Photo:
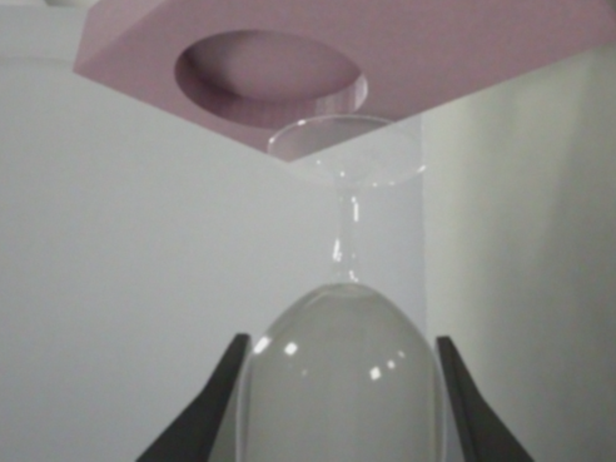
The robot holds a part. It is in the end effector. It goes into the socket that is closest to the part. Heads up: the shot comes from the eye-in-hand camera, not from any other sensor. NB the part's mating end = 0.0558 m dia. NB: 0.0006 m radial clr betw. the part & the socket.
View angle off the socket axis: 60°
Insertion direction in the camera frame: [0.02, -0.91, 0.41]
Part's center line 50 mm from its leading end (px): [345, 297]
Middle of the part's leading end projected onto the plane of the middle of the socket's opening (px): [349, 138]
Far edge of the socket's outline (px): [274, 129]
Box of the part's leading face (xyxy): [268, 113, 429, 184]
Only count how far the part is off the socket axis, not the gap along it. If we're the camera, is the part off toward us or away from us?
away from us
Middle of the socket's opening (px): [271, 87]
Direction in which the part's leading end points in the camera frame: [0.01, -0.91, 0.42]
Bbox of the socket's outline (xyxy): [174, 29, 366, 130]
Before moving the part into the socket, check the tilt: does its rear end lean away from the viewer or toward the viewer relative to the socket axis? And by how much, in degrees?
Toward, 1°
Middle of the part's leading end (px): [349, 153]
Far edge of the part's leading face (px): [343, 184]
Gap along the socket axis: 5.7 mm
